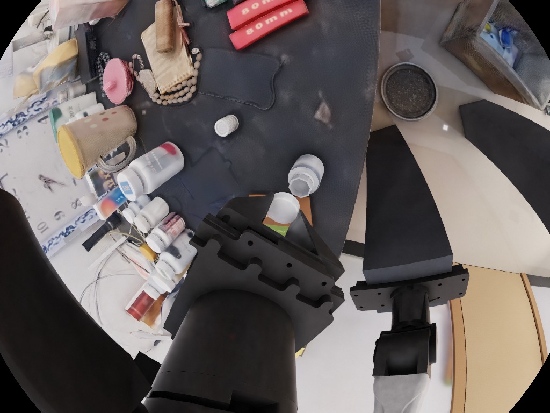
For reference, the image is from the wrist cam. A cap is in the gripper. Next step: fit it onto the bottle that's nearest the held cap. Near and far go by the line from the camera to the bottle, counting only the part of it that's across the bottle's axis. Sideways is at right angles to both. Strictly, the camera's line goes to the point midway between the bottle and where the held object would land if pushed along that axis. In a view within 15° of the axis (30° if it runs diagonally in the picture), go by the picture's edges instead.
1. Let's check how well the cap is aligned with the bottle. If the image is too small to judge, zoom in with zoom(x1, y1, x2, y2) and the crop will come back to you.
zoom(230, 160, 330, 260)
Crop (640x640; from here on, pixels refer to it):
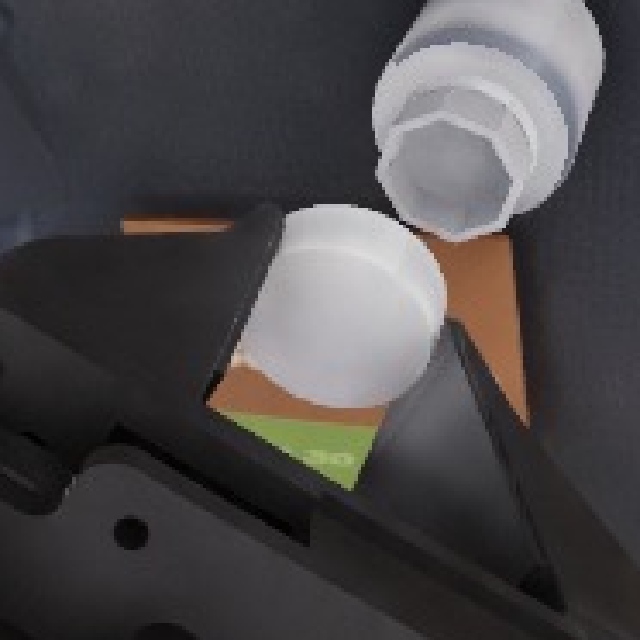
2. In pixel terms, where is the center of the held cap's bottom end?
(350, 282)
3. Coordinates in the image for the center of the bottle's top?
(448, 177)
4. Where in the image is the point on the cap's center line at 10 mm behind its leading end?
(333, 328)
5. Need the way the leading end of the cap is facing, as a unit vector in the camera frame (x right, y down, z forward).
[0.25, -0.60, 0.76]
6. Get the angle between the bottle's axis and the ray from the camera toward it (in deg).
35
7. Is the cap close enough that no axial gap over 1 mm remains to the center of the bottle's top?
no
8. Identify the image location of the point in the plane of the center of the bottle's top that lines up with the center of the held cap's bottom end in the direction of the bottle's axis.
(393, 204)
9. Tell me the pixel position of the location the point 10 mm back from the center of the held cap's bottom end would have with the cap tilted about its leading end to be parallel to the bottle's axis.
(325, 325)
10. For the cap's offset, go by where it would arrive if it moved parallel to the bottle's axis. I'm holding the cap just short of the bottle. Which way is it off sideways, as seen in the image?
Left.
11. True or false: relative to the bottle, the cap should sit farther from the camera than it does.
False
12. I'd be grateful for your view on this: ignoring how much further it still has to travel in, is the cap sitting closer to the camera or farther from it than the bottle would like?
farther
